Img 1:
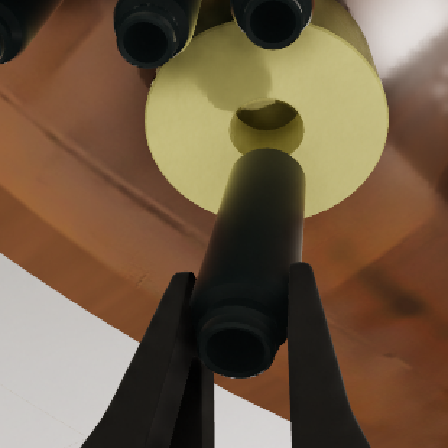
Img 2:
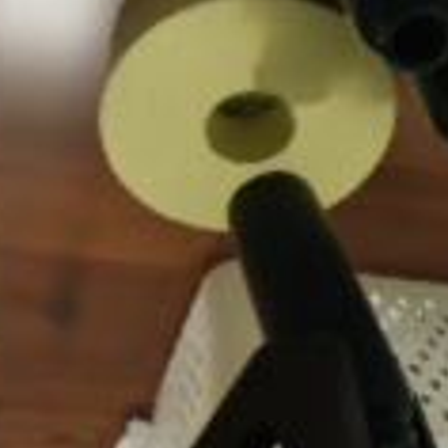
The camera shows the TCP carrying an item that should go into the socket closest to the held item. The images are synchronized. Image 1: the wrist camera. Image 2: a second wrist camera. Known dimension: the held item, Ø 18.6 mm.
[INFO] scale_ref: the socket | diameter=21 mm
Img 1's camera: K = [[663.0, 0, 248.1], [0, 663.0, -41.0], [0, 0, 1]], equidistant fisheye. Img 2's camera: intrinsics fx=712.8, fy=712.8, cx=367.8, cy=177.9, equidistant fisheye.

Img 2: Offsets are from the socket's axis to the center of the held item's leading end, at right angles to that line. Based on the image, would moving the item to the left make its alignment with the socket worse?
No
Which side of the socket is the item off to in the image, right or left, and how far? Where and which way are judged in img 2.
Right, 2 mm
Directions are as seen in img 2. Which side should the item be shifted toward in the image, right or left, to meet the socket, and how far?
Left, 2 mm
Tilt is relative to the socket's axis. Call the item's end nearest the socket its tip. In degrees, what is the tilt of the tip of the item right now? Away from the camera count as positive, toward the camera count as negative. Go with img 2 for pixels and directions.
+8°
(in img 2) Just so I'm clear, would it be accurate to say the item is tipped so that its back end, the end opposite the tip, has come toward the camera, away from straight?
Yes
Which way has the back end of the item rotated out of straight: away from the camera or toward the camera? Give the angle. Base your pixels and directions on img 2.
Toward the camera, 8°
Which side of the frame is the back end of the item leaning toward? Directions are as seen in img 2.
Right
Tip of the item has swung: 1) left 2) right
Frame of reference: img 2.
1
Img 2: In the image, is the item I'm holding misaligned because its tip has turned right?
No
